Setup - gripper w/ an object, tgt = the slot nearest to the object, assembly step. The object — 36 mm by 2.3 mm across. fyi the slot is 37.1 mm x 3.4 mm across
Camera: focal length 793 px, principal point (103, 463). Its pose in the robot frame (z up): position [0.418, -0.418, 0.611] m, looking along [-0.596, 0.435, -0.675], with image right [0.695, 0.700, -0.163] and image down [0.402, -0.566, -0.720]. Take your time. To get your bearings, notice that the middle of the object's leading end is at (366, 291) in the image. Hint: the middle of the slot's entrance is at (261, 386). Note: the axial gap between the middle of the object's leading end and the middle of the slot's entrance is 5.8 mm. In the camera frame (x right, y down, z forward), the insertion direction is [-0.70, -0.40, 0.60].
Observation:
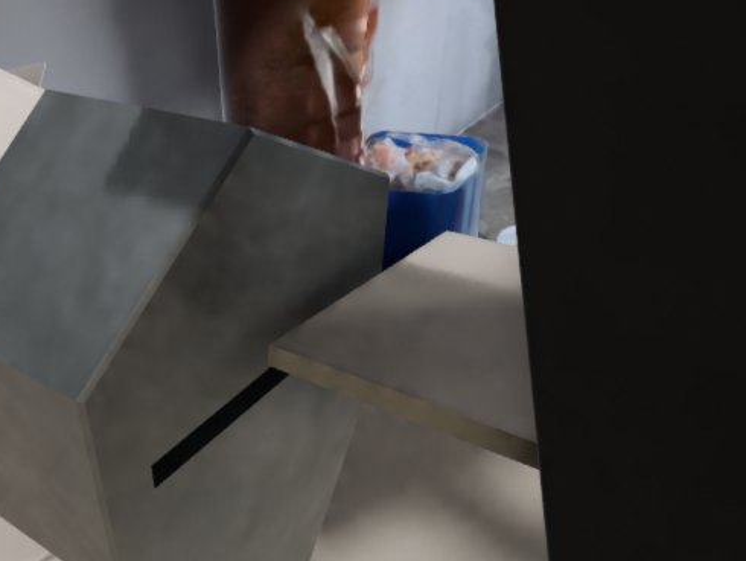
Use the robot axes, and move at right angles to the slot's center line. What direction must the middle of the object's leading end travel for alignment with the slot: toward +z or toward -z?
-z
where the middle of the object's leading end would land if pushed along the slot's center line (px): (321, 277)
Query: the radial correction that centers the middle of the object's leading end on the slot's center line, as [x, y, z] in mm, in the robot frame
[0.0, -11.7, -8.2]
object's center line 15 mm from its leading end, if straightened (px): (500, 332)
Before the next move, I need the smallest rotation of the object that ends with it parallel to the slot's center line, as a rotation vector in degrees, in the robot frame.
[0, 0, 0]
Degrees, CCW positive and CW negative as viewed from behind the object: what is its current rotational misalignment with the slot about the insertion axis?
-7.2°
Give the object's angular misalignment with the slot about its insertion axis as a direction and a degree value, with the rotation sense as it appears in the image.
clockwise 7.2 deg
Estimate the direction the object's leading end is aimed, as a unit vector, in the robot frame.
[-1.00, -0.01, -0.01]
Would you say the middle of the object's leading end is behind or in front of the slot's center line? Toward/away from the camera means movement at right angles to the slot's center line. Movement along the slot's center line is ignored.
behind
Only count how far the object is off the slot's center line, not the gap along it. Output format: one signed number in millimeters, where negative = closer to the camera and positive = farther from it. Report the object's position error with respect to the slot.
4
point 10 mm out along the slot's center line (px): (336, 418)
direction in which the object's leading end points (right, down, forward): [-0.70, -0.39, 0.60]
